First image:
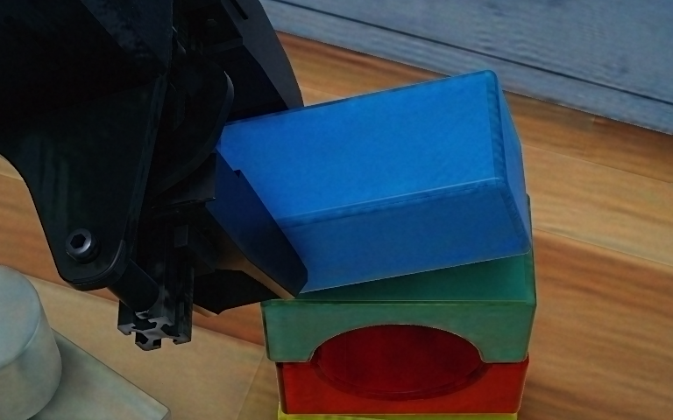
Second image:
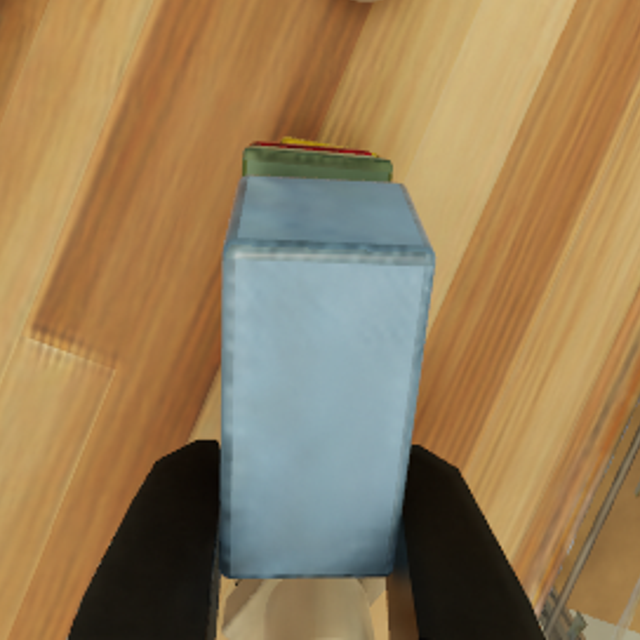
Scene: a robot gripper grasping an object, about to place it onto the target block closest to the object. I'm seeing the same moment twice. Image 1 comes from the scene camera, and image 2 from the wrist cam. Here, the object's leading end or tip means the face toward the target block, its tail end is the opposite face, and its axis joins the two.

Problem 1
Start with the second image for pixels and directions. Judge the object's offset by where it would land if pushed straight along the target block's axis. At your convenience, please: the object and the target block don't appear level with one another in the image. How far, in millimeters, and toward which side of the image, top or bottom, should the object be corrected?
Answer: Toward the top, 1.9 mm
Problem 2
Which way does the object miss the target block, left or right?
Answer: right
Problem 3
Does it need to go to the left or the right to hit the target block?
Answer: left
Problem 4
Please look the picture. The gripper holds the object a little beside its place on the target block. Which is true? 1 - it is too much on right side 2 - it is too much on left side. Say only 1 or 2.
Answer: 1
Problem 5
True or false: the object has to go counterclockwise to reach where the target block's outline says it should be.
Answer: False.
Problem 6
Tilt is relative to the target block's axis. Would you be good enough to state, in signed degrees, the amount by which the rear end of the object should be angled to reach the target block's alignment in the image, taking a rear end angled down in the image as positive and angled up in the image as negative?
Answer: -16°
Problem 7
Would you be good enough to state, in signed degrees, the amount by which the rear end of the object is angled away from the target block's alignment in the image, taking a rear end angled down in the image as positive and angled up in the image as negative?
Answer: +16°
